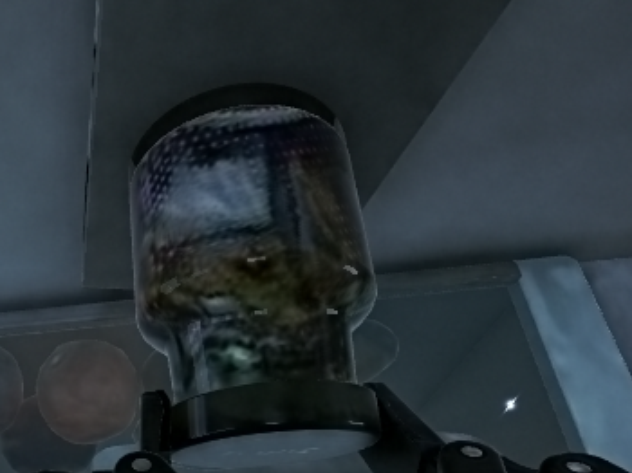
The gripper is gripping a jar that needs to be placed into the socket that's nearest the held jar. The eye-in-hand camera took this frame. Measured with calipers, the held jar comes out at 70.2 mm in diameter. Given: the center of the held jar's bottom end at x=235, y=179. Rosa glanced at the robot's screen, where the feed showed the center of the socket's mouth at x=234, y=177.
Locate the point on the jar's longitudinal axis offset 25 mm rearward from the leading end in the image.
x=243, y=245
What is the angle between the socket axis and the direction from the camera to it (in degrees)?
47
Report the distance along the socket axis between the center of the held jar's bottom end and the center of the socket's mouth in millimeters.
5.8 mm
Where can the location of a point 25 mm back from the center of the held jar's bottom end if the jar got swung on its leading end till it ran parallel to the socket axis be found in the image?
x=243, y=240
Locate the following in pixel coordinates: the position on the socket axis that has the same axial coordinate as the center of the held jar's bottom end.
x=236, y=190
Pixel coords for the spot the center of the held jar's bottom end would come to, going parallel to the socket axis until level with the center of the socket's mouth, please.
x=233, y=166
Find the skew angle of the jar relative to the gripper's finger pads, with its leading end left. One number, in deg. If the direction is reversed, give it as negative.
0
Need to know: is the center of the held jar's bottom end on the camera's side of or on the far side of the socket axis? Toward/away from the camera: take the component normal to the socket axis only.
Camera's side
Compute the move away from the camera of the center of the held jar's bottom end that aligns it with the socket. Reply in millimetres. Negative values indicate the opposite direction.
5.2
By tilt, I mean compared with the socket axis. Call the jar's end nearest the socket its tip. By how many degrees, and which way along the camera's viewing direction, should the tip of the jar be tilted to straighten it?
7° away from the camera
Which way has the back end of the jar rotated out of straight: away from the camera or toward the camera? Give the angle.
Away from the camera, 7°
